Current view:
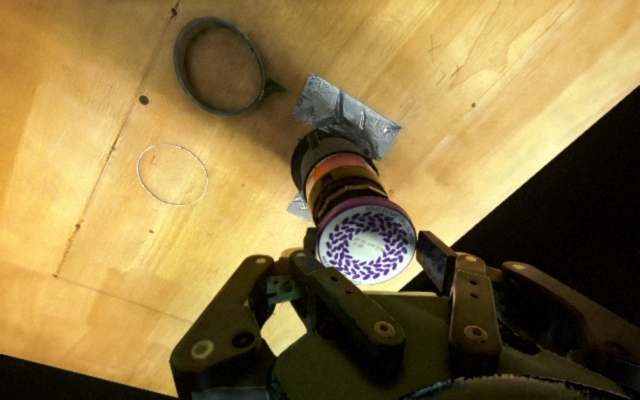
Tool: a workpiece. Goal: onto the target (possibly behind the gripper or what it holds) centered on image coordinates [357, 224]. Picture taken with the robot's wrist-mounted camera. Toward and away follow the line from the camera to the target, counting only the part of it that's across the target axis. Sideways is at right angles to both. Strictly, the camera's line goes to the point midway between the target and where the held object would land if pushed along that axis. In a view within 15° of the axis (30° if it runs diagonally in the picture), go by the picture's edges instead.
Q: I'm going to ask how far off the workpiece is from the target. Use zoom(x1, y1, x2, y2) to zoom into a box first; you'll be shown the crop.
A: zoom(310, 150, 450, 290)
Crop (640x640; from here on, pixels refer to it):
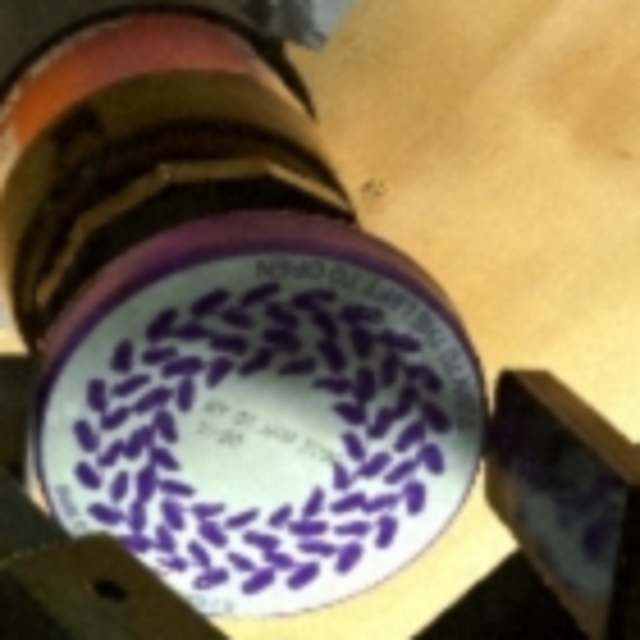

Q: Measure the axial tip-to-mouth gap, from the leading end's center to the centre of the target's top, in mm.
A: 20

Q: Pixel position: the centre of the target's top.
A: [217, 339]

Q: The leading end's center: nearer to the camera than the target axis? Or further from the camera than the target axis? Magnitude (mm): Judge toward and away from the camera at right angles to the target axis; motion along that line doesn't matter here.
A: 1 mm further

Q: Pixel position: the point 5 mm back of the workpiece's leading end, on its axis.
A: [255, 432]

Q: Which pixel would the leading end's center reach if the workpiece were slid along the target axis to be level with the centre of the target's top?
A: [219, 342]

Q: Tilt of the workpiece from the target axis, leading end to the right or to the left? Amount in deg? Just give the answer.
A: 5° right

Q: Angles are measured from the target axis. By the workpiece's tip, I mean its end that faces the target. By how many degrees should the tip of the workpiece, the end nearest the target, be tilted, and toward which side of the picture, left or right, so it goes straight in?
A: 5° to the left

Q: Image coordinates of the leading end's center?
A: [250, 412]

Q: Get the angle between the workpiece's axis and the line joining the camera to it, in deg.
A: 35

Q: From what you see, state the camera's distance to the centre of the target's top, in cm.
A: 18.2 cm

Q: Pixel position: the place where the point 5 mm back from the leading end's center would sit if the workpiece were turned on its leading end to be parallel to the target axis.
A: [258, 432]

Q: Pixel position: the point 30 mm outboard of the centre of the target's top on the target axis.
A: [266, 451]

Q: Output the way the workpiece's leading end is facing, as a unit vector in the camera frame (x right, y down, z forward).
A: [0.01, -0.41, 0.91]

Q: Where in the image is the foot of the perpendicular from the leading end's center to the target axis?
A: [248, 410]

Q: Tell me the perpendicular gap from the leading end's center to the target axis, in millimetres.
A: 1
